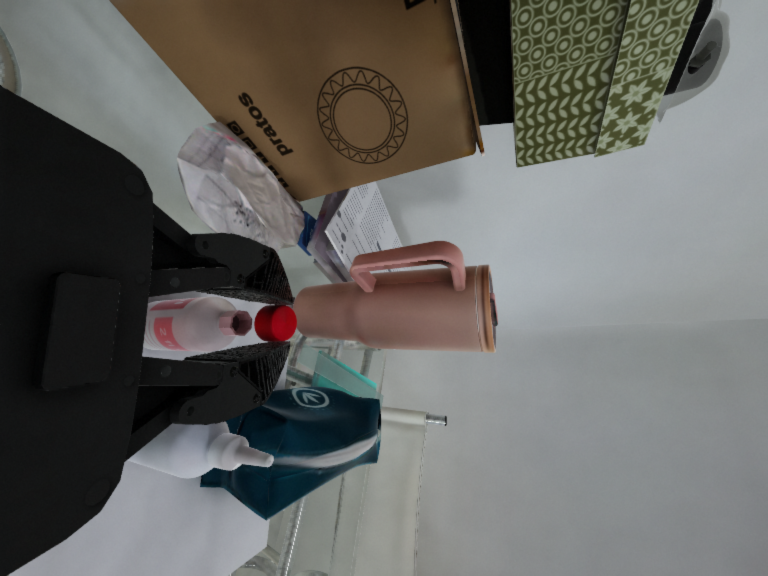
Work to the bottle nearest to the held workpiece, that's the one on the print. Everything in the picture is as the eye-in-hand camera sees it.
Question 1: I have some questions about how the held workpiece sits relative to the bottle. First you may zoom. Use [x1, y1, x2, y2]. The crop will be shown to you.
[190, 250, 300, 360]
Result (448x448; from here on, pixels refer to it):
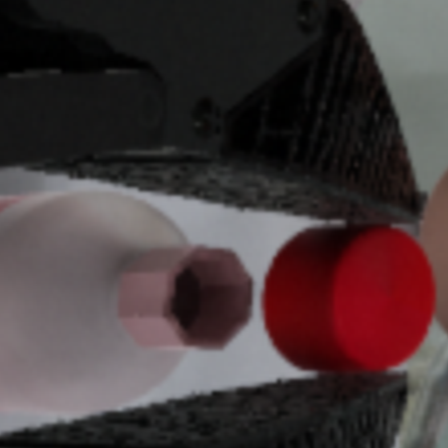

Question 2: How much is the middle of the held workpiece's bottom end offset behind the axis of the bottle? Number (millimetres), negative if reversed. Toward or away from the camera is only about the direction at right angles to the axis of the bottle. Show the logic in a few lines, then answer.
Leading end at (317, 298), bottle at (210, 297)
Gap along the axis ≈ 27.3 mm
Pushed straight on, it lands at (200, 301)
Its miss has a component of 10.4 px toward the viewer
Scale that way ≈ 5.01 px/mm
Offset = 10.4 / 5.01 = 2.1 mm
=> -2.1

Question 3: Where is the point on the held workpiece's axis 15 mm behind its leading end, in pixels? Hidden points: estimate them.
(387, 297)

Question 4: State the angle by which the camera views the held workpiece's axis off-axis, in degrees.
43°

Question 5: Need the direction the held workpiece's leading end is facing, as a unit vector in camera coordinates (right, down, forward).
[-0.91, 0.06, 0.41]

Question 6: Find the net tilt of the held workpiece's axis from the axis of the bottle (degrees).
0°
